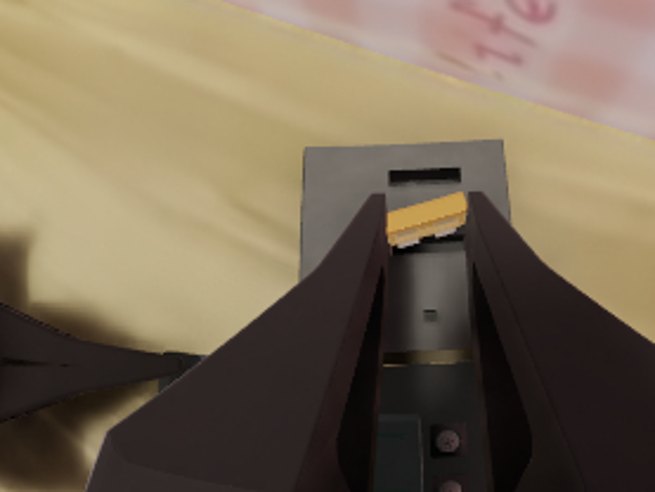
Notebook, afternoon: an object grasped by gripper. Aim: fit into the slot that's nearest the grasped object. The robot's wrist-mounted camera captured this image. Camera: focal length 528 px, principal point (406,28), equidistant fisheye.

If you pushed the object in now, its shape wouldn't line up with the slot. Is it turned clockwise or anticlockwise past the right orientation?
It's turned anticlockwise past it.

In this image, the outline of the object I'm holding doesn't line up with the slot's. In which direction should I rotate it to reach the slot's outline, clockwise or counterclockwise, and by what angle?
Clockwise, 15°.

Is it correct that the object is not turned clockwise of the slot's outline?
Yes

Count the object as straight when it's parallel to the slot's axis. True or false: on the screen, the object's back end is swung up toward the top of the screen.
True

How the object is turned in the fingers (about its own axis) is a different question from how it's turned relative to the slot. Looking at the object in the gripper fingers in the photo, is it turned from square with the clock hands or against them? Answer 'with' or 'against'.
against
